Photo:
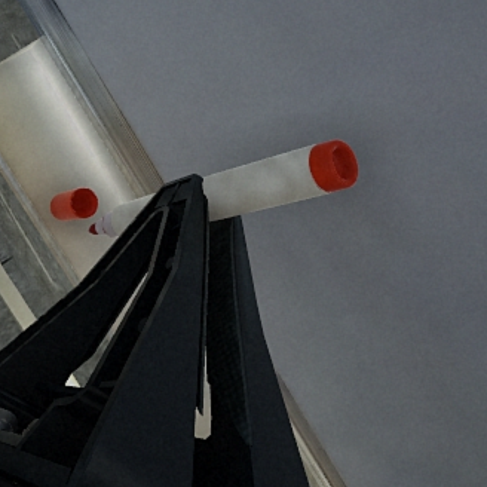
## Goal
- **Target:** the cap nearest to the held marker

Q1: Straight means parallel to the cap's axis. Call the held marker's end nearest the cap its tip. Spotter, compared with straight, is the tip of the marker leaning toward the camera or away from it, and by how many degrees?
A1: Toward the camera, 11.3°
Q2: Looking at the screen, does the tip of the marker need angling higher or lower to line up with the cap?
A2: Higher
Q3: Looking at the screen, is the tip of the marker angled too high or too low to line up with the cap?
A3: Too low
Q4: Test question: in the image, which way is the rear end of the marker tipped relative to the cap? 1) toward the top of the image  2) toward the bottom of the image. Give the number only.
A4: 1
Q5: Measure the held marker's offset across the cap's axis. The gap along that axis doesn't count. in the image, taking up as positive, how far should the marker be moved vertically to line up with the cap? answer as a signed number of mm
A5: +9.5 mm
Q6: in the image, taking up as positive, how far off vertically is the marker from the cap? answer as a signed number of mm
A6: -9.5 mm
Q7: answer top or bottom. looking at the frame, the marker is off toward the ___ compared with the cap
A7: bottom
